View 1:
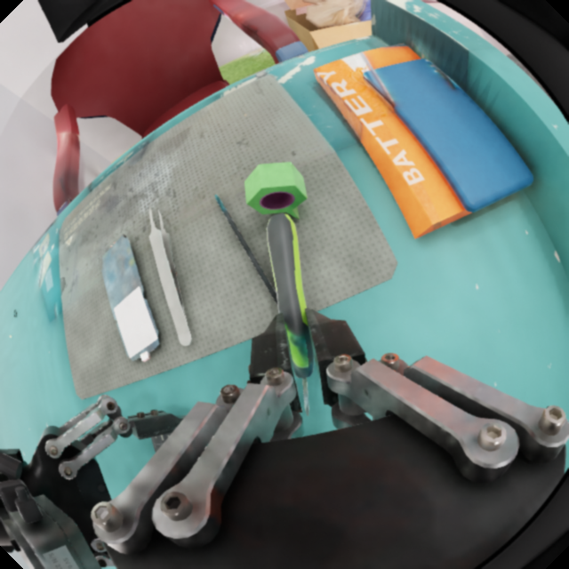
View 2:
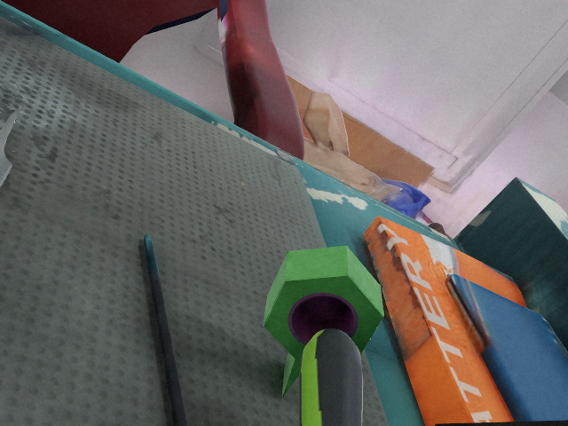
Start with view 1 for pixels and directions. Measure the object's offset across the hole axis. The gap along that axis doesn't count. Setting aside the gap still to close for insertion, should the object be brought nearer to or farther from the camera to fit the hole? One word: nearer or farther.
farther
